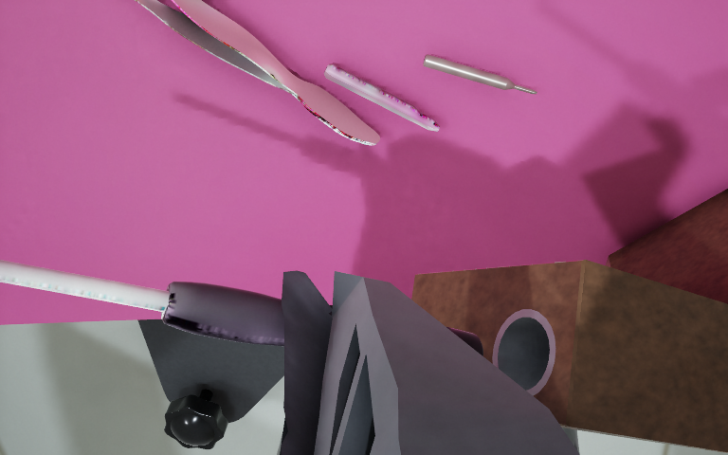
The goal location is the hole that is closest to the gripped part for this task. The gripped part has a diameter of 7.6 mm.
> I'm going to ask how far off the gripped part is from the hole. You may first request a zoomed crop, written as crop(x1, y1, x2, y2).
crop(430, 280, 600, 450)
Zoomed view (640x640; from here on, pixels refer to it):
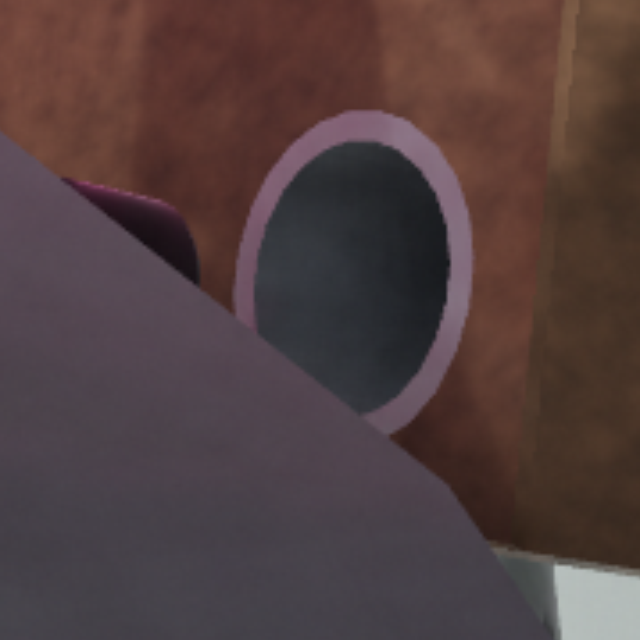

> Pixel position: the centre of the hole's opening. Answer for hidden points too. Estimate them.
[348, 277]

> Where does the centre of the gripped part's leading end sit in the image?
[157, 289]

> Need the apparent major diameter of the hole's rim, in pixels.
279 px

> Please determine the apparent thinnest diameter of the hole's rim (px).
193 px

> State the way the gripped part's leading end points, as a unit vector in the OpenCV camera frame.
[0.89, 0.22, 0.41]

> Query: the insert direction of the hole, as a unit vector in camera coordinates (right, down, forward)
[0.83, 0.24, 0.50]

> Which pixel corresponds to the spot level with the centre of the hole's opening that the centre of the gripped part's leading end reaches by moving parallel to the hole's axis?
[343, 327]

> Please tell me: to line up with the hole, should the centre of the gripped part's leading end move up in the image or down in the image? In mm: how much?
Up, 2 mm

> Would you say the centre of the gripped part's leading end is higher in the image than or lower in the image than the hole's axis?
Lower

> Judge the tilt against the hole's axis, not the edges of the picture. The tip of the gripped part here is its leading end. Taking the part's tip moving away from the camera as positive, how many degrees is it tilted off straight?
-6°

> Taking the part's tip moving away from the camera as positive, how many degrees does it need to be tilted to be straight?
6°

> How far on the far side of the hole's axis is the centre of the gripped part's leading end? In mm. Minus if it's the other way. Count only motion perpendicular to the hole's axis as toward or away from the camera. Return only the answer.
0
